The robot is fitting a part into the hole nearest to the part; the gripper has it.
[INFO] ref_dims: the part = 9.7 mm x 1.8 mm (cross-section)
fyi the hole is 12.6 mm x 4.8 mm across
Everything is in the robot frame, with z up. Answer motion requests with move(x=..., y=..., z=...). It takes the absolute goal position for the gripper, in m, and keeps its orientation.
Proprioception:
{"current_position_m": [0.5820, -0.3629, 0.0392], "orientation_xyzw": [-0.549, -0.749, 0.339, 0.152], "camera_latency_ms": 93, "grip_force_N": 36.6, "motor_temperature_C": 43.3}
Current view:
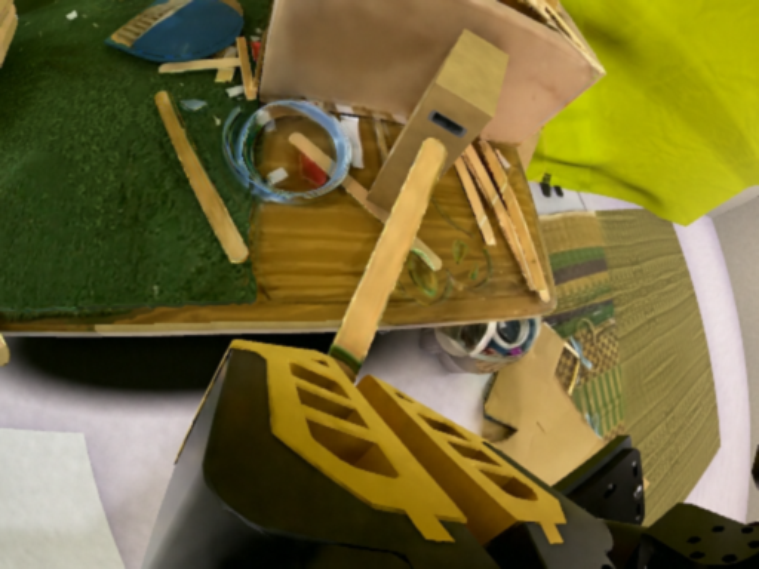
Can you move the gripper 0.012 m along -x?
move(x=0.5700, y=-0.3629, z=0.0392)
